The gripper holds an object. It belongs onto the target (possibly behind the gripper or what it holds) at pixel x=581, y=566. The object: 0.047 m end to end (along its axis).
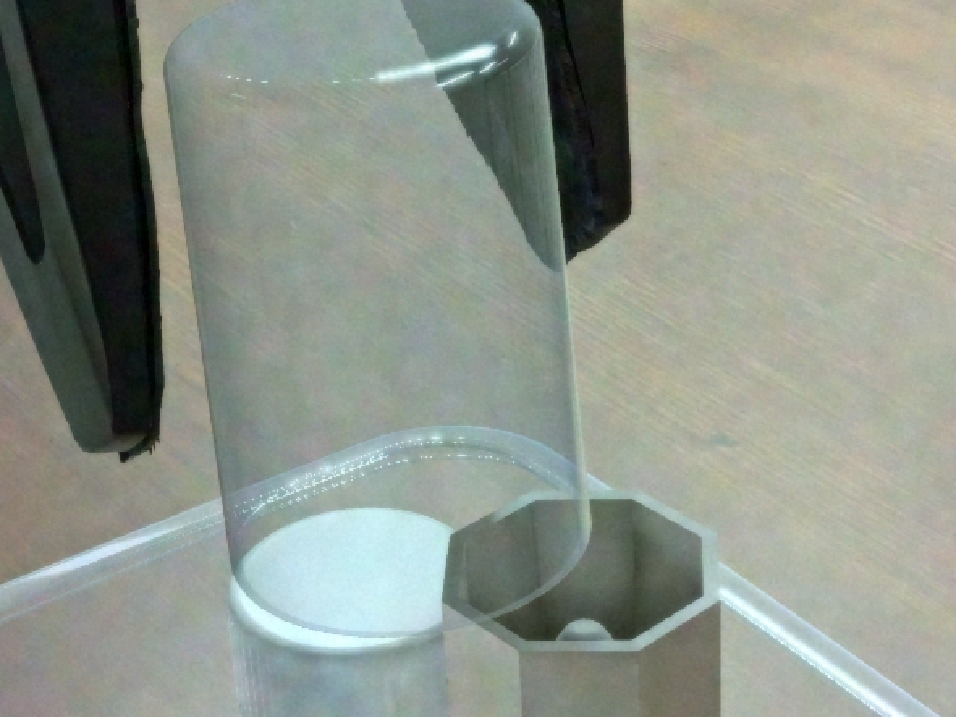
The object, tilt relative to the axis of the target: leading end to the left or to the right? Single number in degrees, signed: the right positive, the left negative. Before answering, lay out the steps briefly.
Leading end at (410, 536)
30 mm back along its center line: (373, 221)
If it were straight, that would be at (385, 229)
The difference has a component of 12.5 px to the left
At about 12.33 px/mm, that's 12.5 / 12.33 = 1.0 mm
Its top leans asin(1.0 / 30) = 2° that way, so its leading end points to the right
So: 2

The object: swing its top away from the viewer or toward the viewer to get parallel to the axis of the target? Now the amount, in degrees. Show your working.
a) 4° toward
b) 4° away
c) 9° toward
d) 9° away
If it were straight, the object would be seen about 55° from end-on
It's seen about 59° from end-on
Its top leans 59 - 55 = 4° away from the viewer, so its leading end points toward the viewer
So: a

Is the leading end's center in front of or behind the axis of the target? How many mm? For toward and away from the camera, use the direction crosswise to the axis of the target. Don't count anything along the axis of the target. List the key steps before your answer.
Leading end at (410, 536), target at (581, 566)
Gap along the axis ≈ 4.6 mm
Pushed straight on, it lands at (414, 579)
Its miss has a component of 3.0 px toward the viewer
Scale that way ≈ 6.62 px/mm
Offset = 3.0 / 6.62 = 0.5 mm
So: 0.5 mm in front

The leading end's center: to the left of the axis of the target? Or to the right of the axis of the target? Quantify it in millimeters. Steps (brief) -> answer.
Leading end at (410, 536), target at (581, 566)
Gap along the axis ≈ 4.6 mm
Pushed straight on, it lands at (414, 579)
Its miss has a component of 167.7 px to the left
Scale that way ≈ 11.3 px/mm
Offset = 167.7 / 11.3 = 14.8 mm
So: 14.8 mm left
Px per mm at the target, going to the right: 11.3
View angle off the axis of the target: 54°
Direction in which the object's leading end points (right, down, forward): [0.09, 0.90, 0.44]
